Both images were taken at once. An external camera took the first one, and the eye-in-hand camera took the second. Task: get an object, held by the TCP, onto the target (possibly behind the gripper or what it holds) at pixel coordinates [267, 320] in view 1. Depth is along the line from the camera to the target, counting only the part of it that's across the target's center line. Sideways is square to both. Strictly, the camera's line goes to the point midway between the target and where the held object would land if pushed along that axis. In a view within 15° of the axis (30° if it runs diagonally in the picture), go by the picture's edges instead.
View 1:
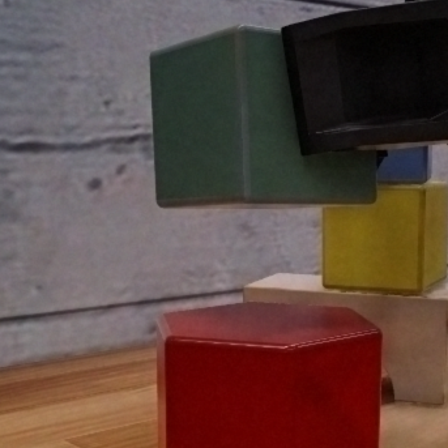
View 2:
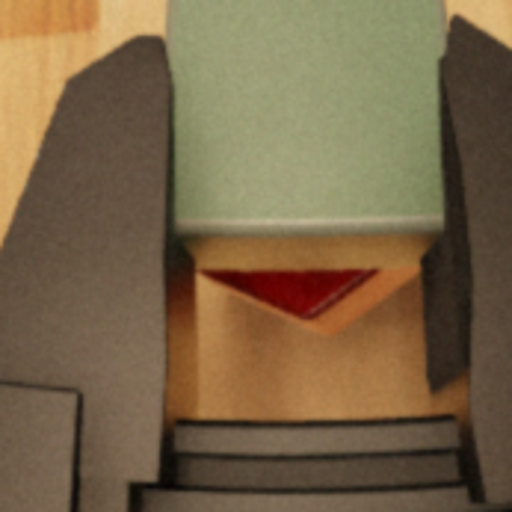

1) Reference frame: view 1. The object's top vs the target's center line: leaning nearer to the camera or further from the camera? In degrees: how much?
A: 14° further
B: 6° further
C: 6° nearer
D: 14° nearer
B
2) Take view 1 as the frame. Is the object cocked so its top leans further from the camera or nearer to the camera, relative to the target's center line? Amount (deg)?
further, 6°
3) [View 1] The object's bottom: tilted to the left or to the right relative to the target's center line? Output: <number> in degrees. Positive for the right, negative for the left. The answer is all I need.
1
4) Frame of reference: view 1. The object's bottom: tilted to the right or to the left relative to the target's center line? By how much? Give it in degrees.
right, 1°
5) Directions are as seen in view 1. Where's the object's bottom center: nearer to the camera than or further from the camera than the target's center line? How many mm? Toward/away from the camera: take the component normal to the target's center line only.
further, 5.5 mm
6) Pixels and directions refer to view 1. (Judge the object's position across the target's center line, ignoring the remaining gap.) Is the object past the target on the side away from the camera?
Yes
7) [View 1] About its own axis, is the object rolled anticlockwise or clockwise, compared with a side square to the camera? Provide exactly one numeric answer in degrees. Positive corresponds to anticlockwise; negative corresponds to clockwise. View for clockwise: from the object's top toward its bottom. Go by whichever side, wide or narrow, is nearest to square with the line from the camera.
35
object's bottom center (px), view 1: [265, 206]
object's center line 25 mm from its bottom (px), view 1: [262, 64]
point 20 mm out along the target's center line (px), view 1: [267, 207]
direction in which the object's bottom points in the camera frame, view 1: [0.01, 0.99, 0.13]
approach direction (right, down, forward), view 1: [-0.02, 0.97, 0.22]
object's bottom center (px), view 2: [309, 161]
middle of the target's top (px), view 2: [294, 181]
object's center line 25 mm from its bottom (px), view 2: [302, 102]
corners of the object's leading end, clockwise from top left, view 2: [199, 59], [417, 55], [429, 267], [191, 270]
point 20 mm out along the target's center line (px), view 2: [273, 142]
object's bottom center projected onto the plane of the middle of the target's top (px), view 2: [325, 198]
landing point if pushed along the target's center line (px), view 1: [265, 314]
